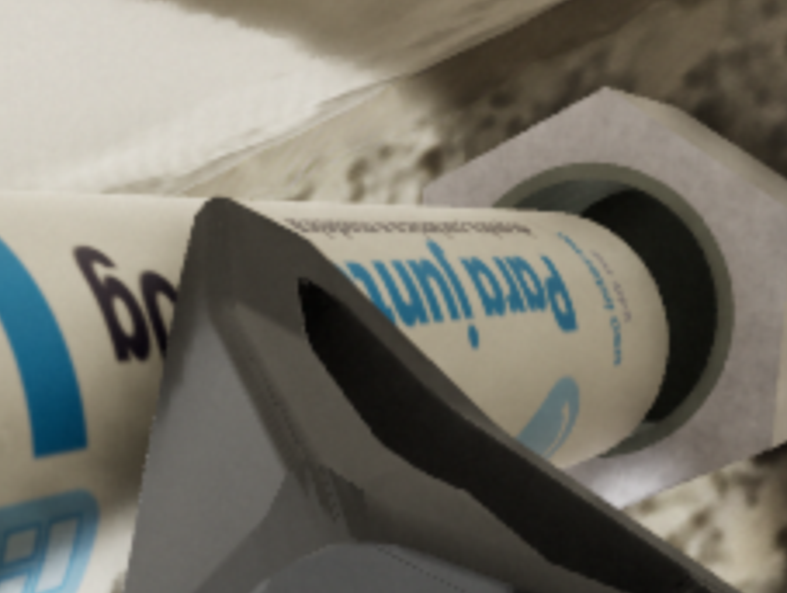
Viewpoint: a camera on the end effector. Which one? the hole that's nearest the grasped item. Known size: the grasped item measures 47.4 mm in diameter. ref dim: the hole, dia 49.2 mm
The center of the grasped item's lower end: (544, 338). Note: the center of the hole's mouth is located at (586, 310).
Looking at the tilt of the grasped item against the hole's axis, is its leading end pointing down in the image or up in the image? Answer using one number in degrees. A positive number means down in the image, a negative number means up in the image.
-1

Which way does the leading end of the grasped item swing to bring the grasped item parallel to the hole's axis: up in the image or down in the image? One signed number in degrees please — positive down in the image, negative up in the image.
1

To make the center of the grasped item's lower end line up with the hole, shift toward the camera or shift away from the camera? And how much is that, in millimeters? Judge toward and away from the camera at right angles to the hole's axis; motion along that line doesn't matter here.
7.4 mm toward
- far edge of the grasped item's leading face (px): (431, 350)
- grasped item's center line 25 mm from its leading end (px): (490, 347)
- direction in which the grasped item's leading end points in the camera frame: [0.49, -0.03, 0.87]
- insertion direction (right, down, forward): [0.49, -0.02, 0.87]
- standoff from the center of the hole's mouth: 4.1 mm
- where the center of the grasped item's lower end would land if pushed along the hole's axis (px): (552, 337)
